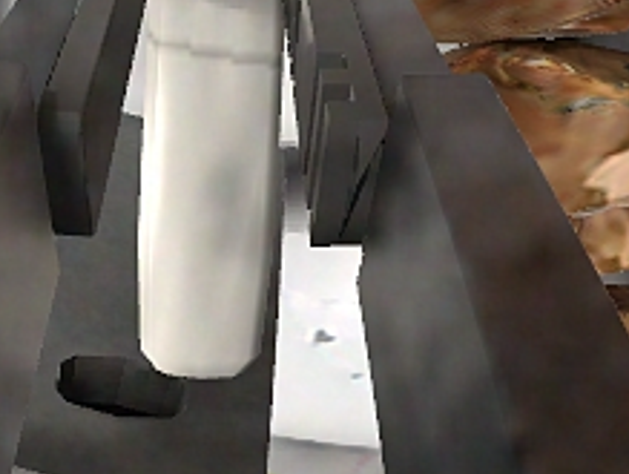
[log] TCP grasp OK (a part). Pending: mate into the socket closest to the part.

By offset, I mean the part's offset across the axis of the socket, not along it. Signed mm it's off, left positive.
-11.5 mm
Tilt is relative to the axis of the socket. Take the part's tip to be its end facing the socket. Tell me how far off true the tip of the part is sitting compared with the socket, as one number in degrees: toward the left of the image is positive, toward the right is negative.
-11°
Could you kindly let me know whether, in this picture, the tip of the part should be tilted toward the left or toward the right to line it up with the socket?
The tip should be tilted toward the left.
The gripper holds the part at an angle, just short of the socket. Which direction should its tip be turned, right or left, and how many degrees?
Left, 11 degrees
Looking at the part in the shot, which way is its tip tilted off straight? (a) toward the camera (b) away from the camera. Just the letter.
a
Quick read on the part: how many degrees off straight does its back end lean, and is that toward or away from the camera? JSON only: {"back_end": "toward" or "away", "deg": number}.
{"back_end": "away", "deg": 14}
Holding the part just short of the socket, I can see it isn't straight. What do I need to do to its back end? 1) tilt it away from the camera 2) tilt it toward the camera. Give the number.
2
